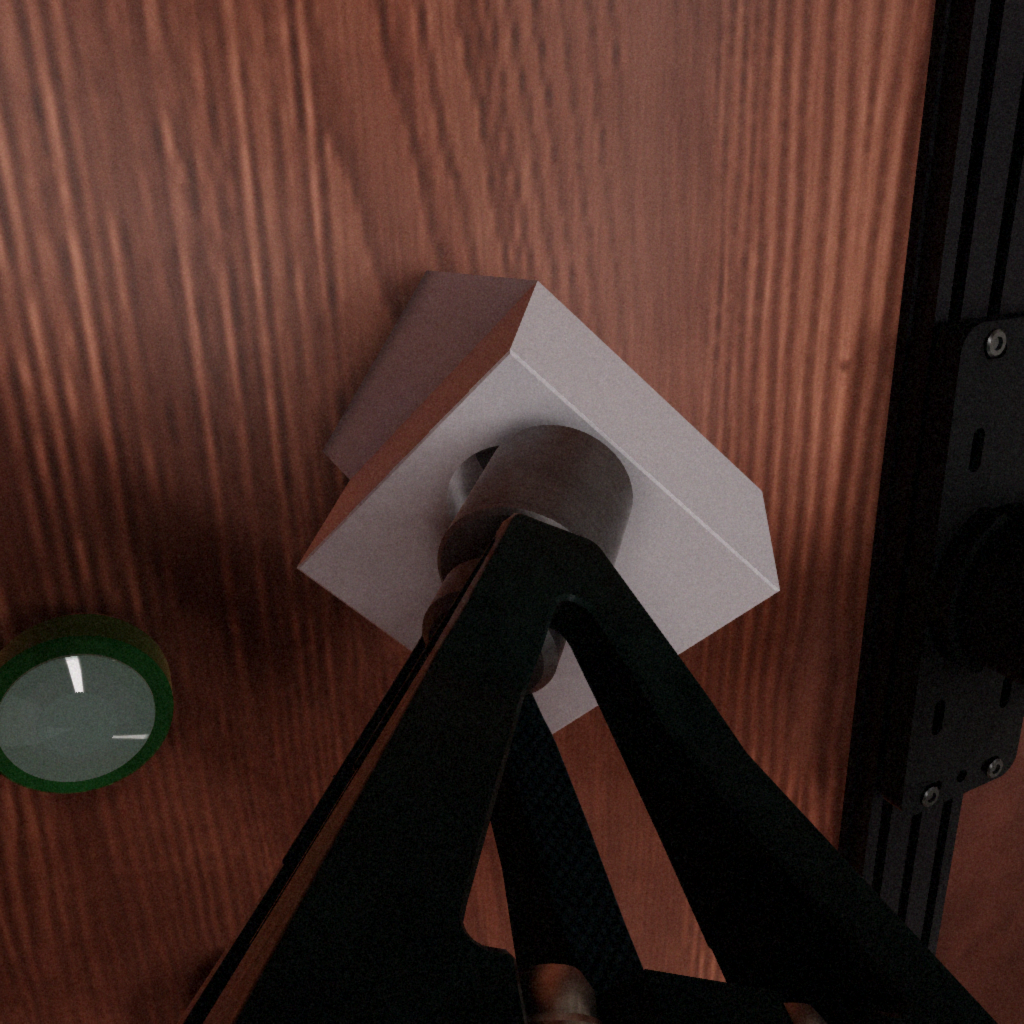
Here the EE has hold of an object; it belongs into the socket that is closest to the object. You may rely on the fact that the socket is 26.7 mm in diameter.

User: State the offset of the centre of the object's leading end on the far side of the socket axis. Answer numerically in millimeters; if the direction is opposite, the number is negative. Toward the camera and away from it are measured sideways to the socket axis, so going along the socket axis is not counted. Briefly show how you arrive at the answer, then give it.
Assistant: Leading end at (559, 488), socket at (517, 508)
Gap along the axis ≈ 5.8 mm
Pushed straight in, it lands at (563, 471)
Its miss has a component of 46.3 px nearer to the camera
Scale that way ≈ 4.64 px/mm
Offset = 46.3 / 4.64 = 10.0 mm
So: -10.0
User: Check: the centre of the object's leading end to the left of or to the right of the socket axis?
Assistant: right
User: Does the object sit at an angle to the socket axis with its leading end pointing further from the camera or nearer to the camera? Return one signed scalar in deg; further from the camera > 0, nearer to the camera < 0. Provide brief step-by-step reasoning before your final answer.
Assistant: If it were straight, the object would be seen about 33° from end-on
It's seen about 36° from end-on
Its tail end leans 36 - 33 = 3° further from the camera, so its leading end points nearer to the camera
So: -3
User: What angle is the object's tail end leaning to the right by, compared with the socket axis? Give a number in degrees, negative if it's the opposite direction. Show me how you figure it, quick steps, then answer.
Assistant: Leading end at (559, 488)
10 mm back along its center line: (544, 521)
If it were straight, that would be at (553, 521)
The difference has a component of 7.9 px to the left
At about 6.2 px/mm, that's 7.9 / 6.2 = 1.3 mm
Its tail end leans asin(1.3 / 10) = 7° that way, so its leading end points to the right
So: -7
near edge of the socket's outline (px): (531, 446)
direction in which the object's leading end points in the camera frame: [0.28, -0.55, 0.78]
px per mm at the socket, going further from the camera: 4.5
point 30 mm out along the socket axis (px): (488, 615)
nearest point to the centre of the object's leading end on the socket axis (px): (512, 526)
